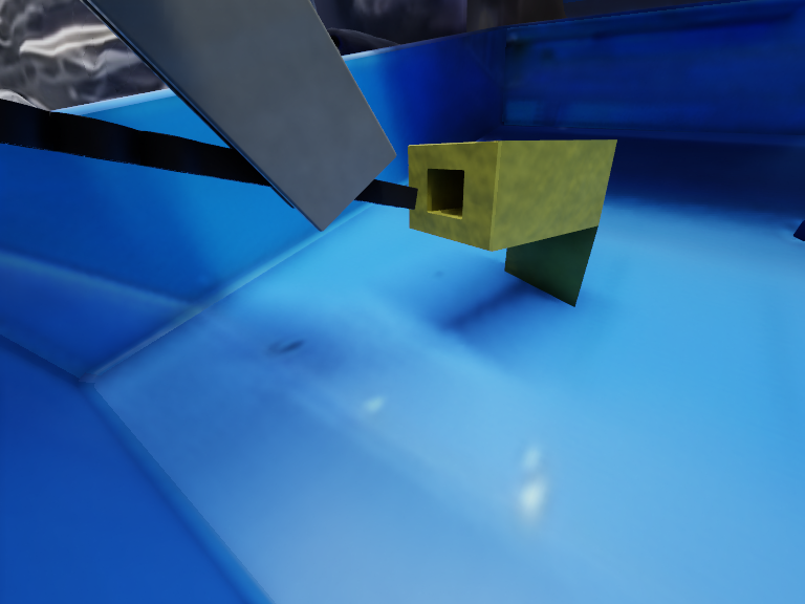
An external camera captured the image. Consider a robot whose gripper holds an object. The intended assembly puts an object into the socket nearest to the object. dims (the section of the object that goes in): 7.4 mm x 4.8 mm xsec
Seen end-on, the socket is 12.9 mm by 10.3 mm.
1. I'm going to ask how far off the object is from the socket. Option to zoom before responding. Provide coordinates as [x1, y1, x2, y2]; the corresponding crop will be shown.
[370, 130, 520, 280]
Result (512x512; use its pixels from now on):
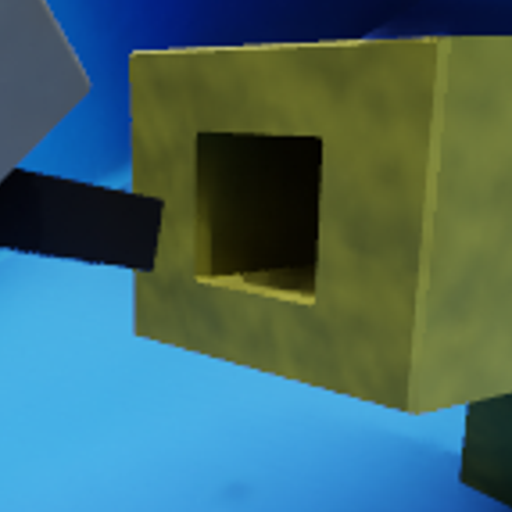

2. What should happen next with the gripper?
Swing the object's back end 13 degrees toward the bottom of the picture and 2 degrees to the far side, pivoting on its leading end. Turn it 3 degrees clockwise, as seen from its back end. Move the object 7 mm to the near side. Then slide it straight in.
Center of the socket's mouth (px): [253, 215]
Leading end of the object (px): [127, 233]
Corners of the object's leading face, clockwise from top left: [102, 196], [164, 199], [153, 272], [92, 264]
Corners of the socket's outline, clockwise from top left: [195, 131], [323, 136], [315, 306], [194, 281]
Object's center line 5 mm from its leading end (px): [67, 222]
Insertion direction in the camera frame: [0.83, -0.25, 0.50]
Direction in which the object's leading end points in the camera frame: [0.81, -0.03, 0.59]
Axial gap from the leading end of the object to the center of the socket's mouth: 6 mm
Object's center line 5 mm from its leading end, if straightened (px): [66, 240]
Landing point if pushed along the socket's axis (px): [193, 226]
